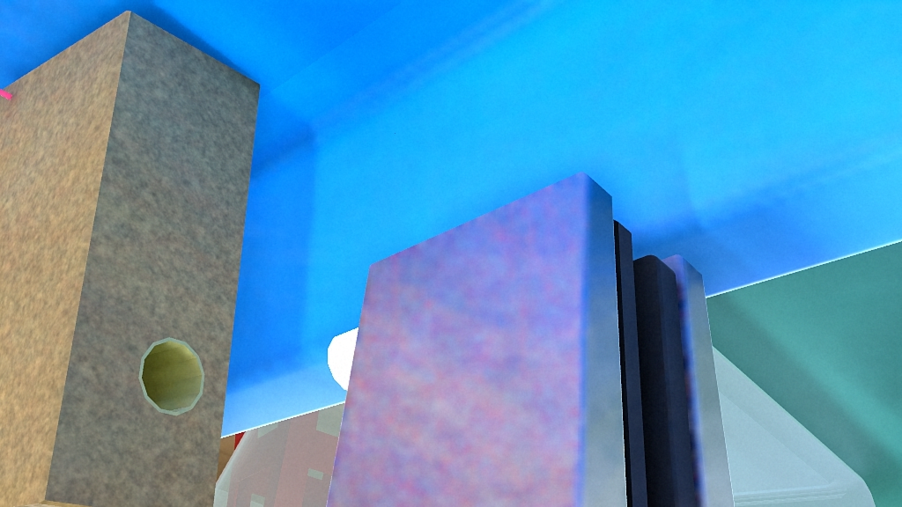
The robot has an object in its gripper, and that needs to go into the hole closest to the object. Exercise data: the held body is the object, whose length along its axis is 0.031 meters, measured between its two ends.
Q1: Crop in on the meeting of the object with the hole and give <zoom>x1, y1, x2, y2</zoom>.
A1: <zoom>70, 117, 460, 507</zoom>
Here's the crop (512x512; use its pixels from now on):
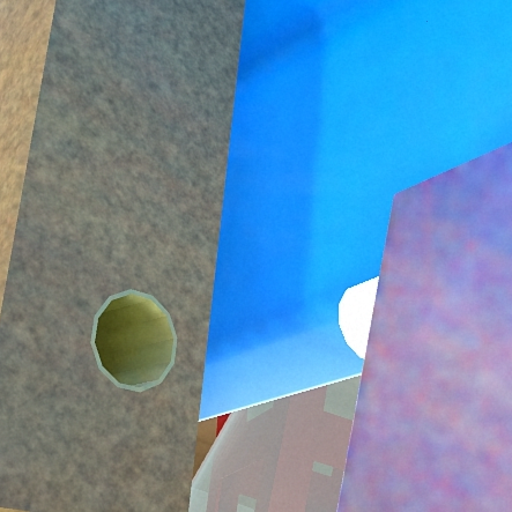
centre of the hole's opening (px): (135, 340)
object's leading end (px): (367, 322)
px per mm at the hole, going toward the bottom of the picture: 11.4
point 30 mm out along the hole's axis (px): (383, 279)
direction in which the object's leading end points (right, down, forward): [-0.76, 0.32, 0.56]
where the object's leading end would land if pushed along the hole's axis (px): (181, 363)

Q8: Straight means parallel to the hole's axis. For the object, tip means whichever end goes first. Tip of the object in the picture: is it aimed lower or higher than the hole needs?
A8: lower

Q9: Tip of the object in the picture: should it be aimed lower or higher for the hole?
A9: higher

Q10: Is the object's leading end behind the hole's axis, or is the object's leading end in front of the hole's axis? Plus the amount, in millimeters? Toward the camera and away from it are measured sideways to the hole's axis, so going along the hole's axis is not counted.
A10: 4.4 mm behind

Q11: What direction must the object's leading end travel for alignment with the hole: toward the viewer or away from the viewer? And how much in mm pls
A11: 4.4 mm toward

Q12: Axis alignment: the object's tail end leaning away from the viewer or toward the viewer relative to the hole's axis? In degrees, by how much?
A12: 0.7 degrees away
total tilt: 6.0 degrees
